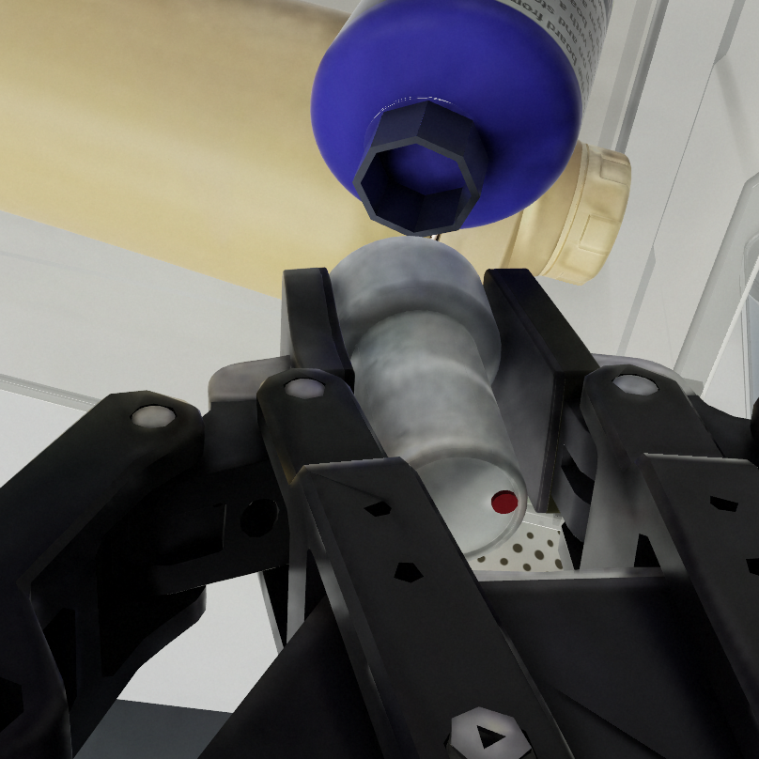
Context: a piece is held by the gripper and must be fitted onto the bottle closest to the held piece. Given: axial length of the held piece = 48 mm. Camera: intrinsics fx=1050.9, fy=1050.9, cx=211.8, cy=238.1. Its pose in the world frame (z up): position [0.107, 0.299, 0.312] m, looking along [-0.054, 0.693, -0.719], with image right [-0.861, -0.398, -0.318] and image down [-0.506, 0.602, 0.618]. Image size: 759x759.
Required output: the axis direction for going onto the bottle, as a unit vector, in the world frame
[0.00, 0.00, -1.00]

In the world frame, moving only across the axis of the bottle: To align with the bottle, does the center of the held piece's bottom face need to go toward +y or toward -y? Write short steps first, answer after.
Move to the right ≈ -3.2 mm, along [-0.94, -0.33, 0.00]
Move further from the camera ≈ -4.7 mm, along [-0.33, 0.94, 0.00]
y: -3.2 × -0.33 + -4.7 × 0.94 = -3.4 mm
Answer: -y

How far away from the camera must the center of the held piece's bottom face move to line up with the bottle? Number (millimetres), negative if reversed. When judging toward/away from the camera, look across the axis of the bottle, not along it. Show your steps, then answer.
Leading end at (399, 311), bottle at (415, 189)
Gap along the axis ≈ 26.4 mm
Pushed straight on, it lands at (426, 214)
Its miss has a component of 20.5 px further from the camera
Scale that way ≈ 4.38 px/mm
Offset = 20.5 / 4.38 = 4.7 mm
Answer: -4.7

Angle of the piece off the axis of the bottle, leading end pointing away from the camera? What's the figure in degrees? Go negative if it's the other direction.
+17

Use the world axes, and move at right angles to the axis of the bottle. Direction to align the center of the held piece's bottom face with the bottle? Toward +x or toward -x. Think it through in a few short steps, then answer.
Move to the right ≈ -3.2 mm, along [-0.94, -0.33, 0.00]
Move further from the camera ≈ -4.7 mm, along [-0.33, 0.94, 0.00]
x: -3.2 × -0.94 + -4.7 × -0.33 = 4.6 mm
Answer: +x

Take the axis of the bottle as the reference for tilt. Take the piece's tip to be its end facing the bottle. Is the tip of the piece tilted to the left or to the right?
The tip is tilted to the left.

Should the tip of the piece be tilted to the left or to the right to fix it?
The tip should be tilted to the right.

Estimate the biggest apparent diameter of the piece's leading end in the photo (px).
173 px

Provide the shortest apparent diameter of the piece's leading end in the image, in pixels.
144 px

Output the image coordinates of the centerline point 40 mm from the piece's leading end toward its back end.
(452, 468)

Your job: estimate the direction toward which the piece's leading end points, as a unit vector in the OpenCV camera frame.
[-0.02, -0.45, 0.89]

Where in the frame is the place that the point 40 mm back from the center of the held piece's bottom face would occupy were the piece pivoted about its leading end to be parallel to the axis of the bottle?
(343, 507)

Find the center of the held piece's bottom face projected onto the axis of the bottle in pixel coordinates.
(385, 285)
